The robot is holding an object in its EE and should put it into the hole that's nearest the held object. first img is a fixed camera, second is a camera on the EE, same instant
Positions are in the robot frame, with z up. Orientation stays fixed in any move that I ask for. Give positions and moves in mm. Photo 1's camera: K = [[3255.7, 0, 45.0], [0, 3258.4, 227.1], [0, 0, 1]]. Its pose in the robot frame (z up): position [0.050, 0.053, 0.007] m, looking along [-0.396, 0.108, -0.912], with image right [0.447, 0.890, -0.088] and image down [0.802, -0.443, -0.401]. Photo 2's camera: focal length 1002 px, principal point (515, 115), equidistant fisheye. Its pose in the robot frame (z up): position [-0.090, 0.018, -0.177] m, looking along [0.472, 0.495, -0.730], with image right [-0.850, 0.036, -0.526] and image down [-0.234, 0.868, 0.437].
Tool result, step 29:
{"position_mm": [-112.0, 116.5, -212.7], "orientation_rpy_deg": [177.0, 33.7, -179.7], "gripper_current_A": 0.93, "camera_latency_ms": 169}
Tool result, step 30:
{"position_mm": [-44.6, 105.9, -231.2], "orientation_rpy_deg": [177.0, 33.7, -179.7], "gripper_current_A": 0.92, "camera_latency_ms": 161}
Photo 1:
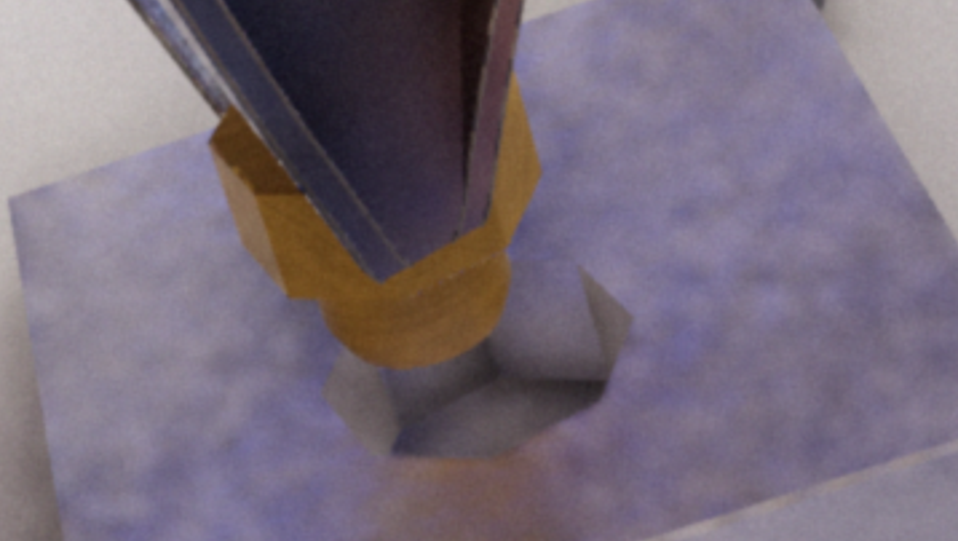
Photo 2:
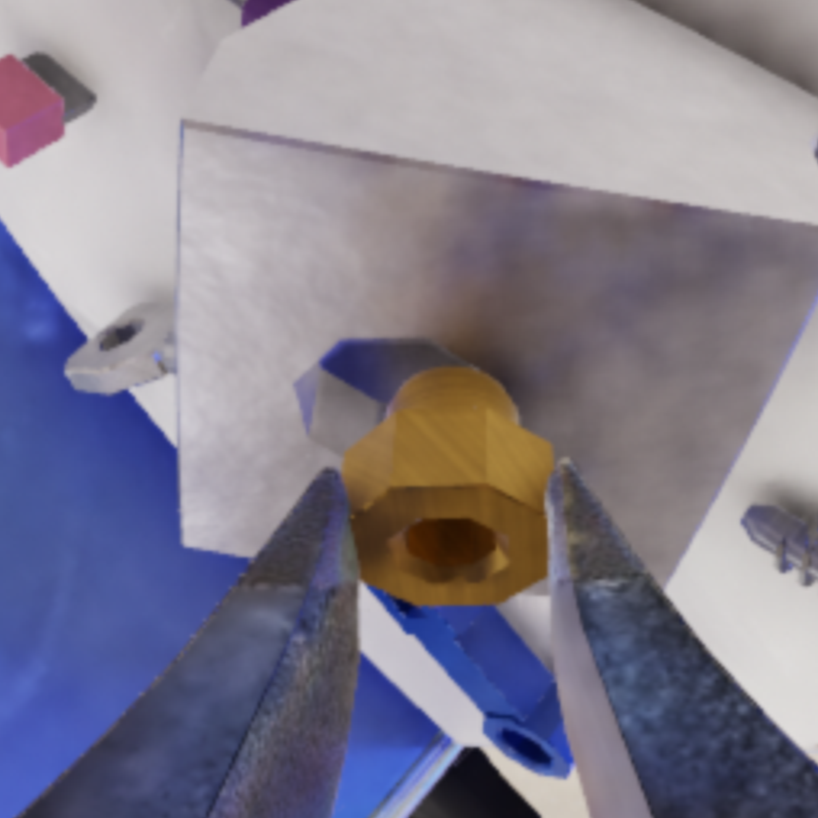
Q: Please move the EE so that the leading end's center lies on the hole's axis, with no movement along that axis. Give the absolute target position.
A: [-38.7, 107.1, -227.4]

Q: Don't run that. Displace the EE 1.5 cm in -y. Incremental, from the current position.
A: [0.0, -15.0, 0.0]

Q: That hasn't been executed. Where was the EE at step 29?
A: [-112.0, 116.5, -212.7]
